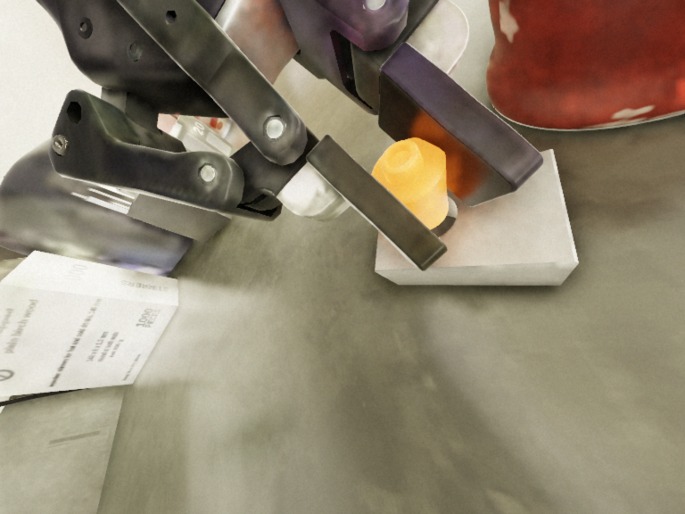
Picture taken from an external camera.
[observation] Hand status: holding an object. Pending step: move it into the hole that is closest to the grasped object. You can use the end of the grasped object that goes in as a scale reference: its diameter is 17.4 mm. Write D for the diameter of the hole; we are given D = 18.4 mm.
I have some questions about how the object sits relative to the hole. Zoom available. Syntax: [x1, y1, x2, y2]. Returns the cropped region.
[340, 120, 480, 260]
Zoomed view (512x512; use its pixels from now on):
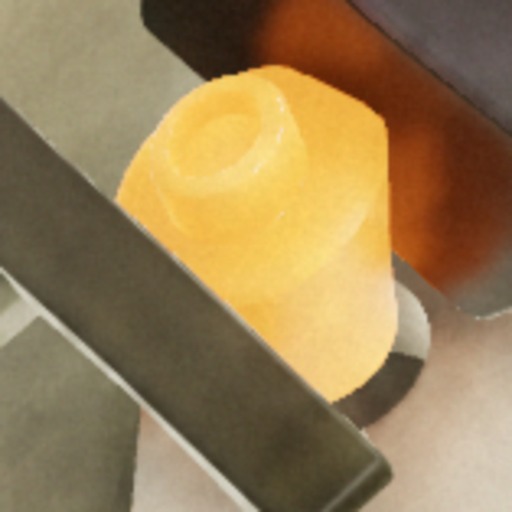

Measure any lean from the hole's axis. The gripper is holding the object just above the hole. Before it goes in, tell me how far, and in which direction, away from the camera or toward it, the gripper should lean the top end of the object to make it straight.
7 degrees, away from the camera

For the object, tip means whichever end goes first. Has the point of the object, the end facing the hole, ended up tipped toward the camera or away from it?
Away from it
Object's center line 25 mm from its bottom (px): (227, 165)

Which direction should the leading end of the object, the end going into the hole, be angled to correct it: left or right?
right

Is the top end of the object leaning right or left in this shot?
Right.
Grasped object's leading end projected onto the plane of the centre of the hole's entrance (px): (319, 355)
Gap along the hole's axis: 4.8 mm
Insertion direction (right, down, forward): [0.61, 0.32, 0.73]

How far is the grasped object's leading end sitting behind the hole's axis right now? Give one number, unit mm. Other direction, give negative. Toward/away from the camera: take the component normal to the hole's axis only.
0.2
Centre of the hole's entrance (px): (322, 355)
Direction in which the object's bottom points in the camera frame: [0.53, 0.24, 0.81]
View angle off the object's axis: 29°
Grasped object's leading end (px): (303, 331)
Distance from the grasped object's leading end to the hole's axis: 0.3 mm
